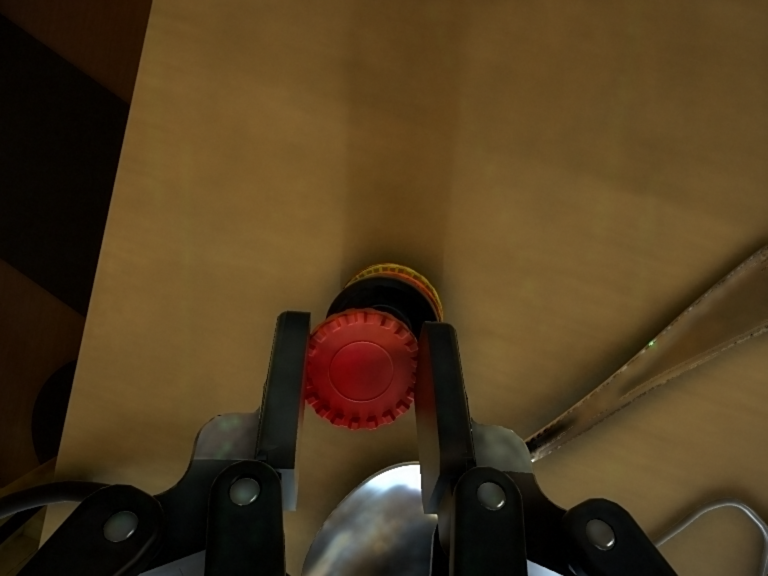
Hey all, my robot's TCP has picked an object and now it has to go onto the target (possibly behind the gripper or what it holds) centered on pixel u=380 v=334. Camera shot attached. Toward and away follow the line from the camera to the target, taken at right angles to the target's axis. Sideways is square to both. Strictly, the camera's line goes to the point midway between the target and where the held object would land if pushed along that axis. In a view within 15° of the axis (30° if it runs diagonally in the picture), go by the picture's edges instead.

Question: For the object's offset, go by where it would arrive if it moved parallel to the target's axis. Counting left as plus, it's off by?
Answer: 0.6 mm
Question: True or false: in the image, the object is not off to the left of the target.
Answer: False
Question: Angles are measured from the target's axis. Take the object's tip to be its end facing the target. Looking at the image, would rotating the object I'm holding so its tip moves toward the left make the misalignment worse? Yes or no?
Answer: Yes
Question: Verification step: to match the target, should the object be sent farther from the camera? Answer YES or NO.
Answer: NO
